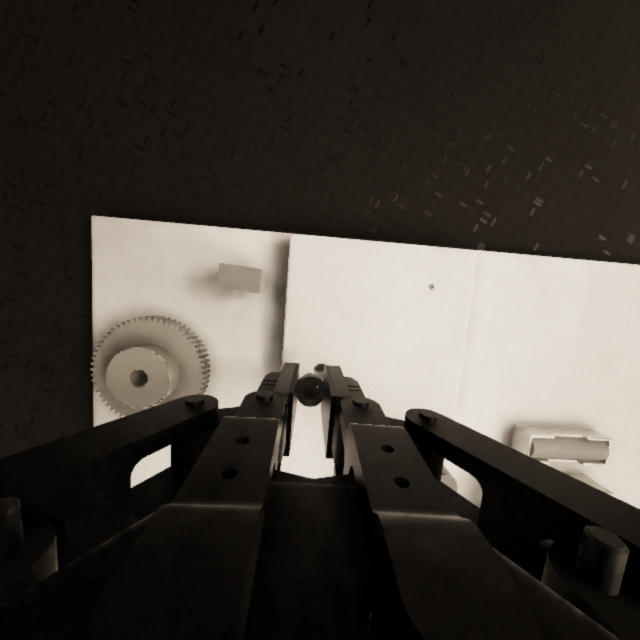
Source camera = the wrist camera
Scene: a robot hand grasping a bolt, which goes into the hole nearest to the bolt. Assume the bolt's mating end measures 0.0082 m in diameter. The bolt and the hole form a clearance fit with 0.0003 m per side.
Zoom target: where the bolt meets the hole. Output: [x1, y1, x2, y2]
[270, 340, 370, 440]
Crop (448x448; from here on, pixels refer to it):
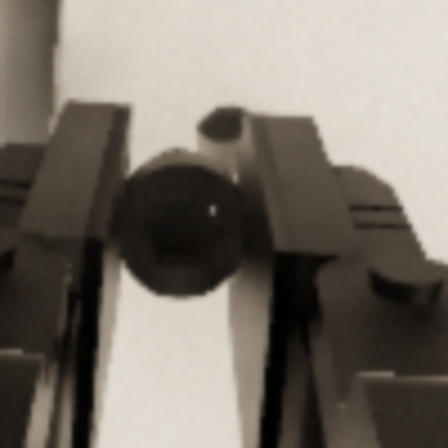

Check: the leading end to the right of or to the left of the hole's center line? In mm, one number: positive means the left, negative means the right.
7

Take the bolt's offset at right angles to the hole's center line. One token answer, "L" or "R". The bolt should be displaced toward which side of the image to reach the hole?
R

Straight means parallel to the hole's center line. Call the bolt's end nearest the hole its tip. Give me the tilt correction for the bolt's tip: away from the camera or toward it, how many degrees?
Toward the camera, 10°

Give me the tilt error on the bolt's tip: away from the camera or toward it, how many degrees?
Away from the camera, 10°
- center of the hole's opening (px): (229,140)
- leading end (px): (176,183)
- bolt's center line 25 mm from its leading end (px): (181,224)
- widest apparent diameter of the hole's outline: 71 px
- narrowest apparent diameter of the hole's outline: 67 px
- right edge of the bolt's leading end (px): (211,178)
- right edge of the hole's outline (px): (264,135)
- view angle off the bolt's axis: 9°
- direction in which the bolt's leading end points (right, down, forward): [-0.06, 0.06, 1.00]
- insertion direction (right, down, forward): [-0.06, -0.11, 0.99]
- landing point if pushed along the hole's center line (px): (174,148)
